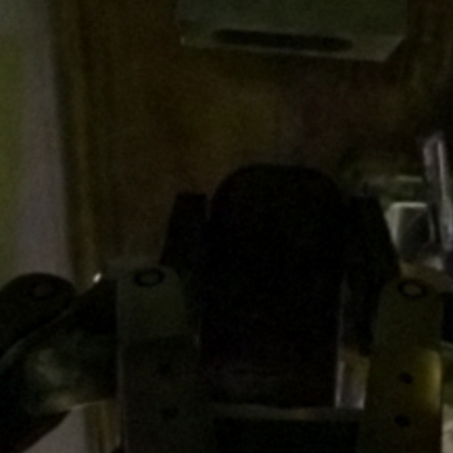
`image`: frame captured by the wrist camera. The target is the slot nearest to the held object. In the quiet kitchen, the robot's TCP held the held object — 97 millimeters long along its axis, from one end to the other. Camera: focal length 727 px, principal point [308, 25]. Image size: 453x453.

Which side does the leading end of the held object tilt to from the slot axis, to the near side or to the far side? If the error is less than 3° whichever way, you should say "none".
Near side

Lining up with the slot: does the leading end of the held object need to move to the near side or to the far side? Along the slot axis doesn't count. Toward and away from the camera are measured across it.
Near side

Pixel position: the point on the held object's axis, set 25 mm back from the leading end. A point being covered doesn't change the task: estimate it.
[274, 261]

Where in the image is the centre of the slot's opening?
[282, 41]

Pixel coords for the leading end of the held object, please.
[282, 163]

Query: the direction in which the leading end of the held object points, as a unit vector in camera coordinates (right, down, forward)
[0.07, -0.99, 0.09]

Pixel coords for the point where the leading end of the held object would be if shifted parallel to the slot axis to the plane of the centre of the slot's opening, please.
[289, 48]

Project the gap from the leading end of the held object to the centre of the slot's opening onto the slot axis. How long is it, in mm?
31.2 mm
